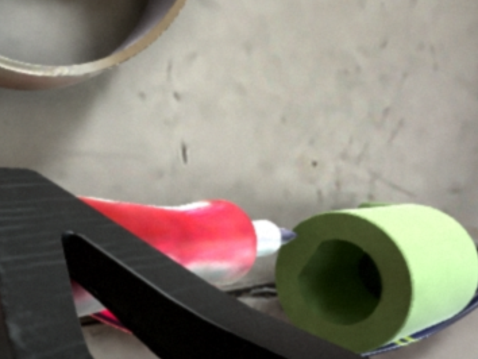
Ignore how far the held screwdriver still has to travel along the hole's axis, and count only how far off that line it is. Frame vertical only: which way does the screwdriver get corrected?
Toward the bottom
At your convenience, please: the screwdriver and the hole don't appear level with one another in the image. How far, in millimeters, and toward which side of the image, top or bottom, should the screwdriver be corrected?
Toward the bottom, 13 mm
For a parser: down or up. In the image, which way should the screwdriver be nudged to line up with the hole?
down
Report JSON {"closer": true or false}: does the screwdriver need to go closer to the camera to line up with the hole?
{"closer": true}
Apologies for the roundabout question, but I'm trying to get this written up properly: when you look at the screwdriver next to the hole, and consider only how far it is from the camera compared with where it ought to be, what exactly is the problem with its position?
It's too far from the camera
